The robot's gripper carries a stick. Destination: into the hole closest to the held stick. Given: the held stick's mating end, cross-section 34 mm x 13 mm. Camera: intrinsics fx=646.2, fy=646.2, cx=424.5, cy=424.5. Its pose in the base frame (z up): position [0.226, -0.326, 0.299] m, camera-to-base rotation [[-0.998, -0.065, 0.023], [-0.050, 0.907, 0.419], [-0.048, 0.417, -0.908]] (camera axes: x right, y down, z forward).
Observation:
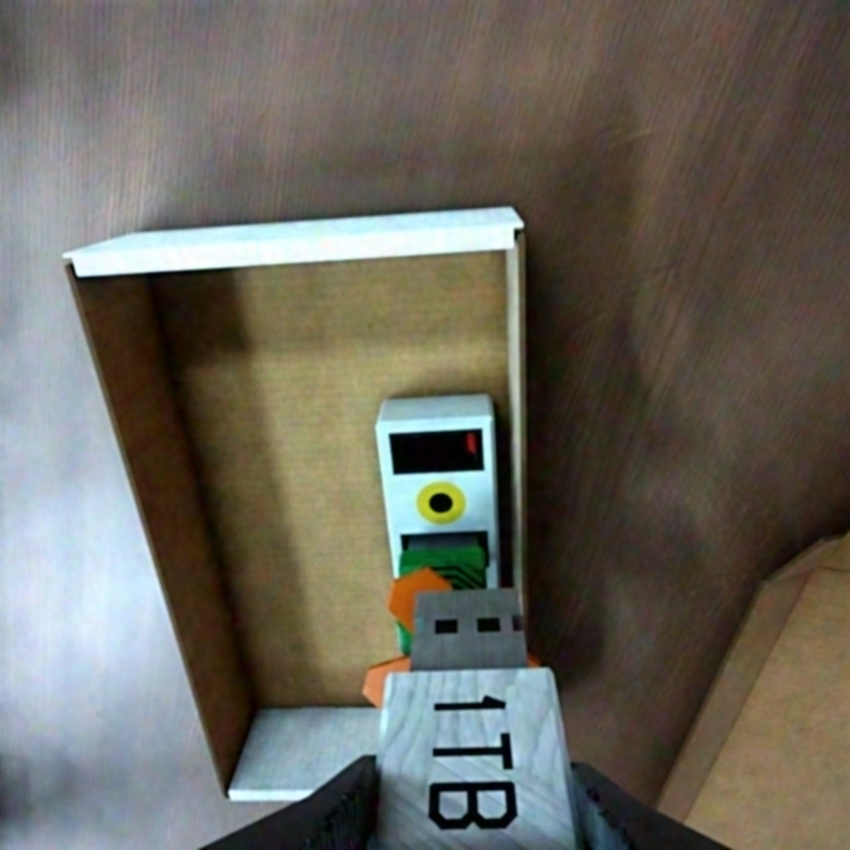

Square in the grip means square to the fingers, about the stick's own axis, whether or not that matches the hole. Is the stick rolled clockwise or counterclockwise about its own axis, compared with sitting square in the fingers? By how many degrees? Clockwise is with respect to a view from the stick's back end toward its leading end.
1 degree counterclockwise

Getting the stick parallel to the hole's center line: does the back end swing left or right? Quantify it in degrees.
1 degree left

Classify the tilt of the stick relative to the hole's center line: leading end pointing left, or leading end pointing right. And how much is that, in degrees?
1 degree left

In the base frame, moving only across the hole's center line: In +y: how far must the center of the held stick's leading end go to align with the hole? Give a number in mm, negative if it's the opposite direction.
-9

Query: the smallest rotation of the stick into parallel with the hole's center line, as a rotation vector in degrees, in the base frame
[1, 1, 0]

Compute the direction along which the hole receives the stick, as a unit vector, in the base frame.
[0.00, 0.00, -1.00]

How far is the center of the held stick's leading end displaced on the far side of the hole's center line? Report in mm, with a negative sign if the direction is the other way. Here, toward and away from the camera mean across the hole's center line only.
9

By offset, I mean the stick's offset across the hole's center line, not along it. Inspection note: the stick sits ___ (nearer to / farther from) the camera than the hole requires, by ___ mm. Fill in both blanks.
Farther from, 9 mm

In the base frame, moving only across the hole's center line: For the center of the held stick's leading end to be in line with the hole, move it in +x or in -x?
+x

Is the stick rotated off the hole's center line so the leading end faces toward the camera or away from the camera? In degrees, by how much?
1 degree toward

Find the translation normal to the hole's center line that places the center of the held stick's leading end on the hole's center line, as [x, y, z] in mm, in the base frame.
[13.7, -8.8, 0.0]
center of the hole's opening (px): (436,452)
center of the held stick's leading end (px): (467,602)
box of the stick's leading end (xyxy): [416, 585, 517, 618]
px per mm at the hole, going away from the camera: 1.9
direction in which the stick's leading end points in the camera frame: [0.04, -0.43, 0.90]
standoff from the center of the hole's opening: 92 mm
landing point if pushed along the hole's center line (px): (465,470)
